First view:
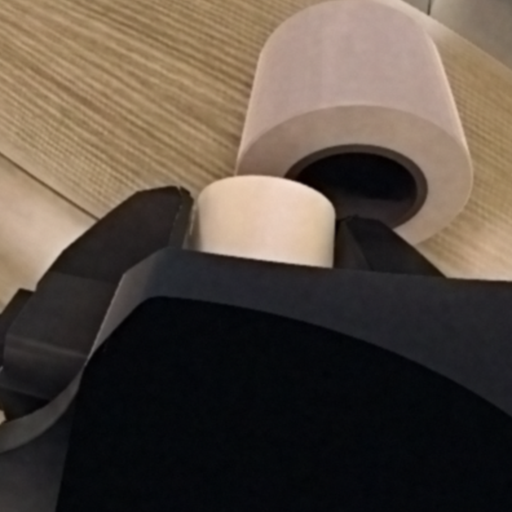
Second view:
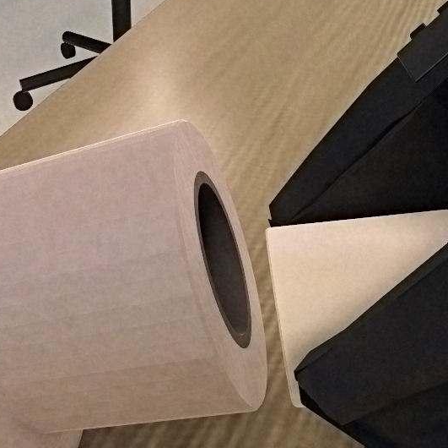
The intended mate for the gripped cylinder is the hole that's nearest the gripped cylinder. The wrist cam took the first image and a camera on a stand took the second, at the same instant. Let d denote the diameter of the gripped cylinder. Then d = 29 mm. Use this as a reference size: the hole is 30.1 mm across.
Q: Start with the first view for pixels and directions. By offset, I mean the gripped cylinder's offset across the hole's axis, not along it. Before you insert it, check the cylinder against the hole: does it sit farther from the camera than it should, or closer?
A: Closer

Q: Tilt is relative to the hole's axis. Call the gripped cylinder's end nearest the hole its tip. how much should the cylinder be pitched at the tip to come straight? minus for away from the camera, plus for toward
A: -9°

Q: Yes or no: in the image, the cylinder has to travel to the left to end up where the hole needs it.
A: No
